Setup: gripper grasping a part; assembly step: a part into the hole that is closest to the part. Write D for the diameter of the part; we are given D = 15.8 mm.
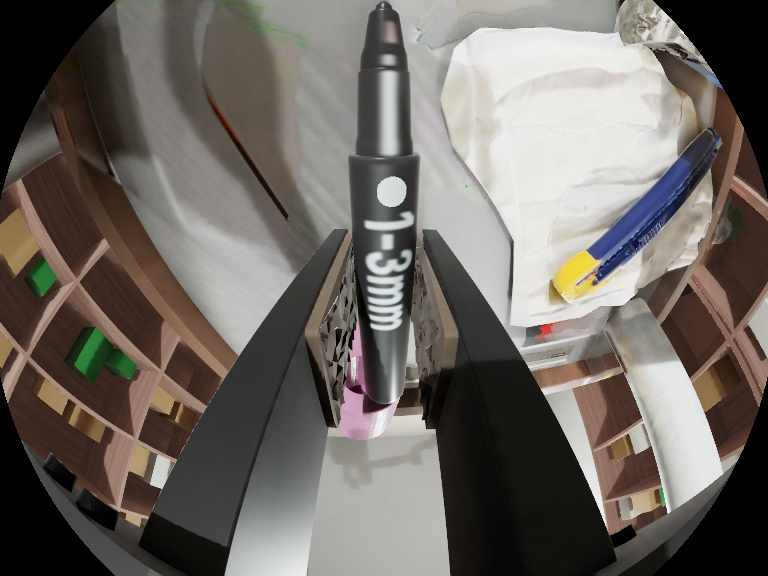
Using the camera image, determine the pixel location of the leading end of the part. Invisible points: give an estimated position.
(384, 389)
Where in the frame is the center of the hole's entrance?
(363, 374)
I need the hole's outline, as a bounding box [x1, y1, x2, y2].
[340, 355, 385, 394]
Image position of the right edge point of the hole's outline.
(385, 377)
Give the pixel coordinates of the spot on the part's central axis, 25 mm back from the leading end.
(384, 350)
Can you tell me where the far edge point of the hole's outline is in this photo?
(366, 356)
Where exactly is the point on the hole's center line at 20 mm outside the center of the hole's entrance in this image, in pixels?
(365, 348)
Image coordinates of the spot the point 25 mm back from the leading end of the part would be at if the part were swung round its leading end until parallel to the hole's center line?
(392, 357)
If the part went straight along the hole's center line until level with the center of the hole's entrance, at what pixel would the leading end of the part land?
(384, 391)
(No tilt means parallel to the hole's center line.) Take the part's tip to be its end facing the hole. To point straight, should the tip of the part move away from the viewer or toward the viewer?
away
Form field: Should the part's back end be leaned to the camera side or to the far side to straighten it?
The back end should be leaned 6° to the camera side.
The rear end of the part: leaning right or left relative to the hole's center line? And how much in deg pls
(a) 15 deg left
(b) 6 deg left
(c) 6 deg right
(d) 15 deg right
b
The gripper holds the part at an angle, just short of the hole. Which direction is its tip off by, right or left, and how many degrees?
Right, 6 degrees
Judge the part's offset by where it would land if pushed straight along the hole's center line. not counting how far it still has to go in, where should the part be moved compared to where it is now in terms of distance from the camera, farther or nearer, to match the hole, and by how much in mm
farther, 7 mm
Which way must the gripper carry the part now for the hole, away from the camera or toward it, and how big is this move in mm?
Away from the camera, 7 mm.
